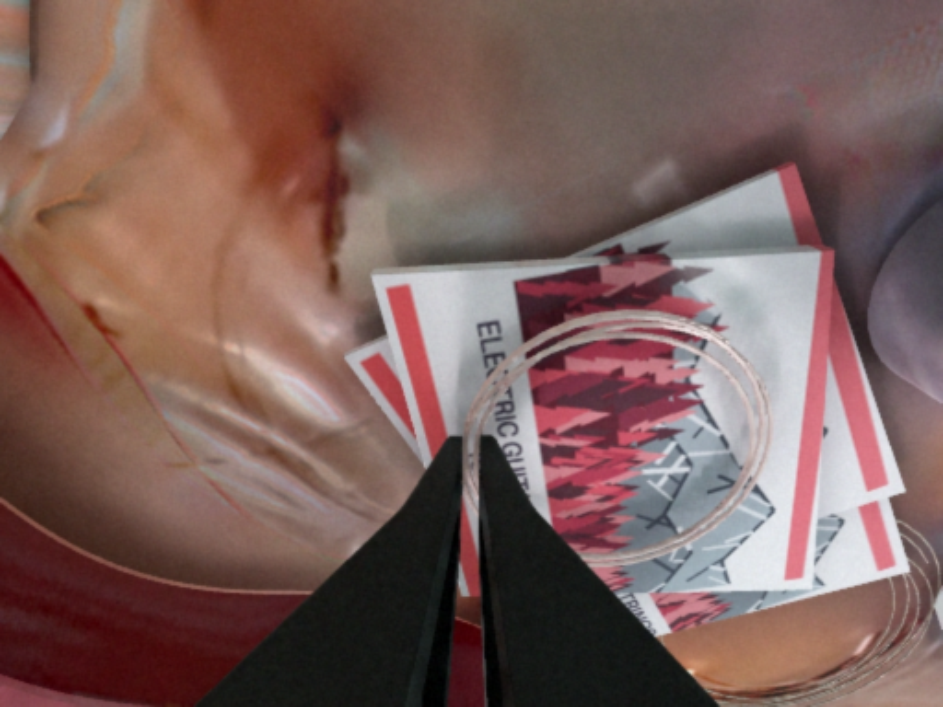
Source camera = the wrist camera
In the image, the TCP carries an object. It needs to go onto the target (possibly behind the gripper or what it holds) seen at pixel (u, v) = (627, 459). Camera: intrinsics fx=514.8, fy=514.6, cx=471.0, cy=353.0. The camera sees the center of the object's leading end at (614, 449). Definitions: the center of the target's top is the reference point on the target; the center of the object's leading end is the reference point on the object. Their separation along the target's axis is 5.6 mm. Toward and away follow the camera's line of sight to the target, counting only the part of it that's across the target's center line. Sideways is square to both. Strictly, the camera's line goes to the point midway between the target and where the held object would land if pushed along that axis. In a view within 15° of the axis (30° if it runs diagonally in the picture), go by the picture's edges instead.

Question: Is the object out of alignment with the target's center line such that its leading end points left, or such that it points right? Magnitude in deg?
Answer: right, 1 deg

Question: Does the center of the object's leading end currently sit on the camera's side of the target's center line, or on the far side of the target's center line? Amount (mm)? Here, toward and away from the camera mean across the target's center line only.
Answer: camera's side, 8.9 mm
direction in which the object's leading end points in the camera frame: [0.02, -0.44, 0.90]
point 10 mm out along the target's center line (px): (639, 487)
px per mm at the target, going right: 4.2
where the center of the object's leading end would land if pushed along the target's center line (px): (608, 434)
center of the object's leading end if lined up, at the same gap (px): (634, 474)
